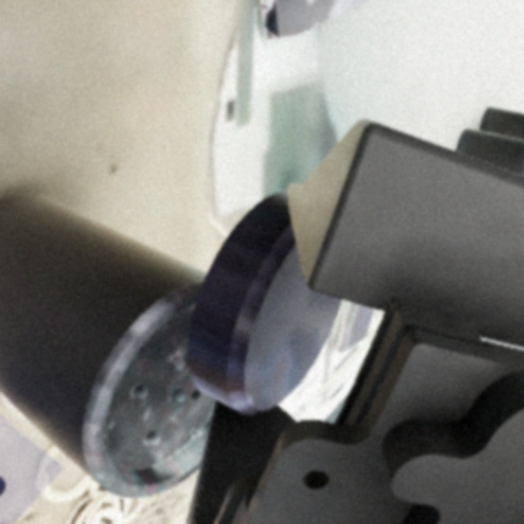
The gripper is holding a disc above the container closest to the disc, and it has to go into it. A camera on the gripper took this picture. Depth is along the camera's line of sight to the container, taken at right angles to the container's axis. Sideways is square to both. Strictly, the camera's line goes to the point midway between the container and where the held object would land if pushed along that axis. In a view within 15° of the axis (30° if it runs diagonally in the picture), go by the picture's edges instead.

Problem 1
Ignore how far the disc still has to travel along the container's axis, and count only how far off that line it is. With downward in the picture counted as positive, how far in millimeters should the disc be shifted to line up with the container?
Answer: +34.1 mm
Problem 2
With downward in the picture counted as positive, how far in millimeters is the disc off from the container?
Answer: -34.1 mm
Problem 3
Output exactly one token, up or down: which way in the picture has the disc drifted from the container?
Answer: up
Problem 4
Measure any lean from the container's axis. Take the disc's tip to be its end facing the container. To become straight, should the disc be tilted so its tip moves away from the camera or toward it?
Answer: It should be tilted so its tip moves away from the camera.
